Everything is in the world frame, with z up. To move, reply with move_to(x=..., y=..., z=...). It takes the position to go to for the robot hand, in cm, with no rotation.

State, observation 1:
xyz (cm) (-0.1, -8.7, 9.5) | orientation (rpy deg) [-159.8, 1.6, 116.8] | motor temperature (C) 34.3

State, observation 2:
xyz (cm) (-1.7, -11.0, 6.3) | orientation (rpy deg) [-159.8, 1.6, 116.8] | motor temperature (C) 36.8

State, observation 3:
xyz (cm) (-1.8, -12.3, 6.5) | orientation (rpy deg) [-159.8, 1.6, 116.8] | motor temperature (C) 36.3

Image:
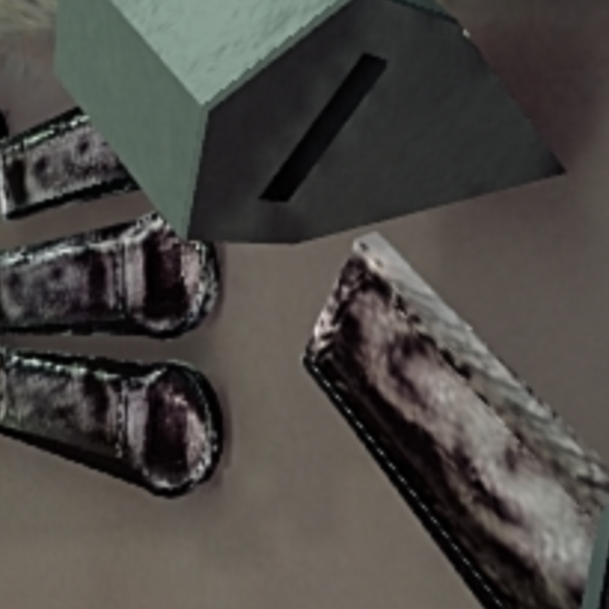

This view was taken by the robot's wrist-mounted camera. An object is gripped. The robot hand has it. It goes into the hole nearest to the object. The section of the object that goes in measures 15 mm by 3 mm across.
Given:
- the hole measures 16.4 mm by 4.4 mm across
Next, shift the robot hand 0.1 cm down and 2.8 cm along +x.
move_to(x=1.0, y=-12.3, z=6.4)
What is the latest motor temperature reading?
36.3 C
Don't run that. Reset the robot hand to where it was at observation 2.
move_to(x=-1.7, y=-11.0, z=6.3)
